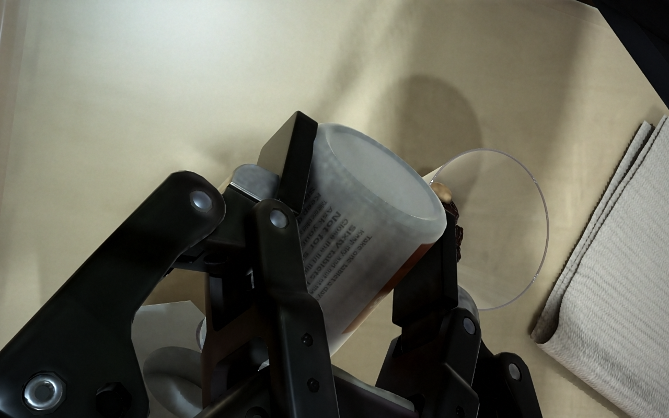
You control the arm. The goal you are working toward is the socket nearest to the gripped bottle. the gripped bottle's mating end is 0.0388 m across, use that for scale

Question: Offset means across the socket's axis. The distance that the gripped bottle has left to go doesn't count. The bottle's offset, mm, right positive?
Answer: 7.9 mm

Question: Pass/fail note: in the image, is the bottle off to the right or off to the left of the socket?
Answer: Off to the right

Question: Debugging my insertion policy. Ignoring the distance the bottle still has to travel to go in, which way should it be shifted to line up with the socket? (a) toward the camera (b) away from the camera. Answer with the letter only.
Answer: a

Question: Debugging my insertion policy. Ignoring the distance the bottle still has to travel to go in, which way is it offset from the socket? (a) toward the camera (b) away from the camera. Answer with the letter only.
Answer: b

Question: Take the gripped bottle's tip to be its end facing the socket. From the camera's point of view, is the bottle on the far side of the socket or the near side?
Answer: The far side

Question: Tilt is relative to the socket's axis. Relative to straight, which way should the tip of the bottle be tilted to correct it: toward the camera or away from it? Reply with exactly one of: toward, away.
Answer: toward

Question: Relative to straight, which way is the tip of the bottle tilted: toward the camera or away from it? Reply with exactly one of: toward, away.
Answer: away
